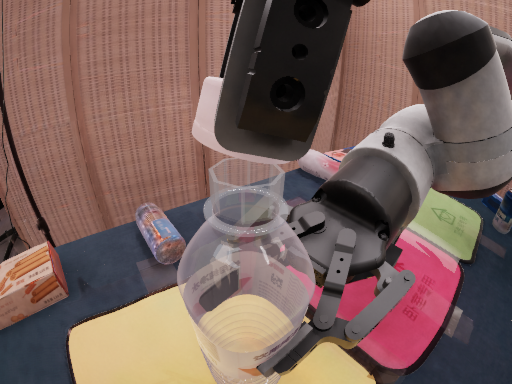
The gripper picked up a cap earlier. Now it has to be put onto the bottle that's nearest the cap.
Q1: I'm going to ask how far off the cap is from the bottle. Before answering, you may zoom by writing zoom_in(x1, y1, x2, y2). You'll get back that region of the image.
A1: zoom_in(160, 80, 350, 270)
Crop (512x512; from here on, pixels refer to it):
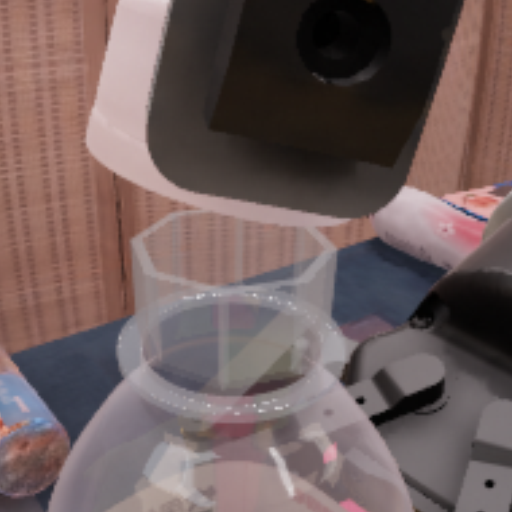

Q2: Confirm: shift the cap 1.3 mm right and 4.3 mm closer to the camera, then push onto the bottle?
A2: Not yet. That move goes the wrong way. Tilt the cap's back end 14.2 deg left and 2.1 deg closer to the camera, pivoting on its bottom. Shift the cap 1.3 mm right and 4.3 mm farther from the camera. Then slide it straight on.
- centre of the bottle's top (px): (233, 242)
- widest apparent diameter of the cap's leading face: 281 px
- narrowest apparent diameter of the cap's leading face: 78 px
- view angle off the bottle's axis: 65.2 deg
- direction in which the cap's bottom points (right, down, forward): [-0.28, 0.85, 0.44]
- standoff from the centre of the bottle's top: 11.6 mm
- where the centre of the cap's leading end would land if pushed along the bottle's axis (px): (222, 257)
